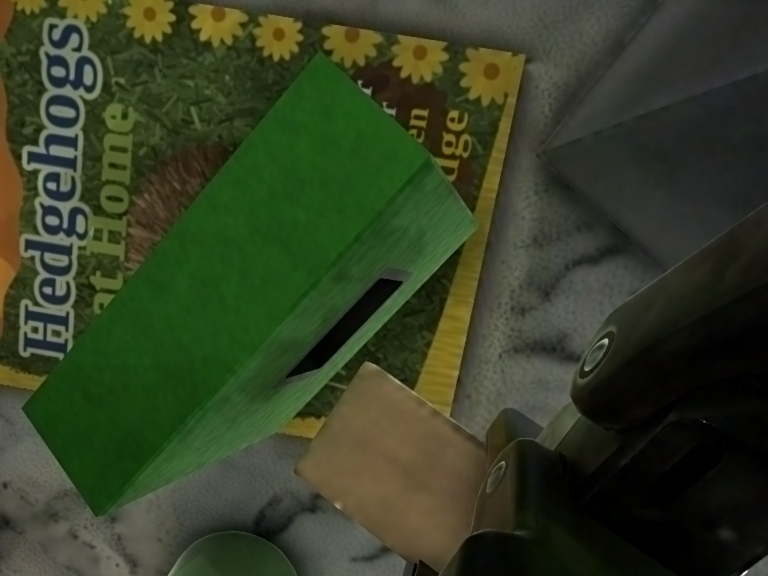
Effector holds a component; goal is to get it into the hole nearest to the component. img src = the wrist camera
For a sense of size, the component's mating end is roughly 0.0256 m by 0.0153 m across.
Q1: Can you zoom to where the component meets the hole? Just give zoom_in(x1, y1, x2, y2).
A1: zoom_in(50, 146, 480, 576)
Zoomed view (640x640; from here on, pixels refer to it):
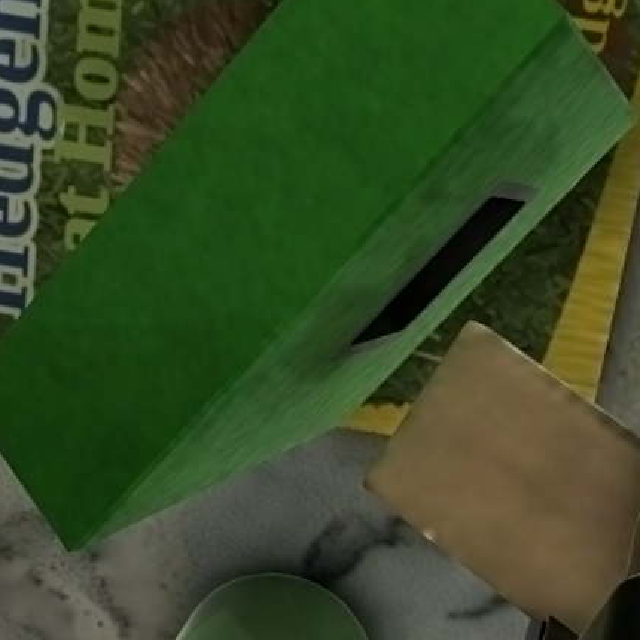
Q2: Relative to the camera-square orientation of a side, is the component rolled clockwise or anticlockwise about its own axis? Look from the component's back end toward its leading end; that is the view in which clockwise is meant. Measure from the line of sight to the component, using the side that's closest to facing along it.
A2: anticlockwise
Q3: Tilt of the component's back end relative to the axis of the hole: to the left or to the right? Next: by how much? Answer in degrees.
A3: 14° right
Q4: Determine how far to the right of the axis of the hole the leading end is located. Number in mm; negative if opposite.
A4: -14
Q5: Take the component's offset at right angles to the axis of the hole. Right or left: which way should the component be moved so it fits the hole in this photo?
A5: right
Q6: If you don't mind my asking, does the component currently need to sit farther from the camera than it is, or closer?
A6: farther
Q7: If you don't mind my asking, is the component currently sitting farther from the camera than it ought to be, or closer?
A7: closer
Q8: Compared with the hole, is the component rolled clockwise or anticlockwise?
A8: clockwise
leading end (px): (425, 397)
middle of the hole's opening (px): (442, 270)
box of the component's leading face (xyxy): [357, 316, 482, 485]
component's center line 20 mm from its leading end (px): (549, 484)
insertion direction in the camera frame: [-0.68, -0.70, 0.22]
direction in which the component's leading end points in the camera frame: [-0.83, -0.53, 0.19]
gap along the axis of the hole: 13 mm
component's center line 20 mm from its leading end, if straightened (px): (525, 513)
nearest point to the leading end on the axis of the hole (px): (500, 332)
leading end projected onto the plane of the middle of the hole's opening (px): (366, 329)
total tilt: 14°
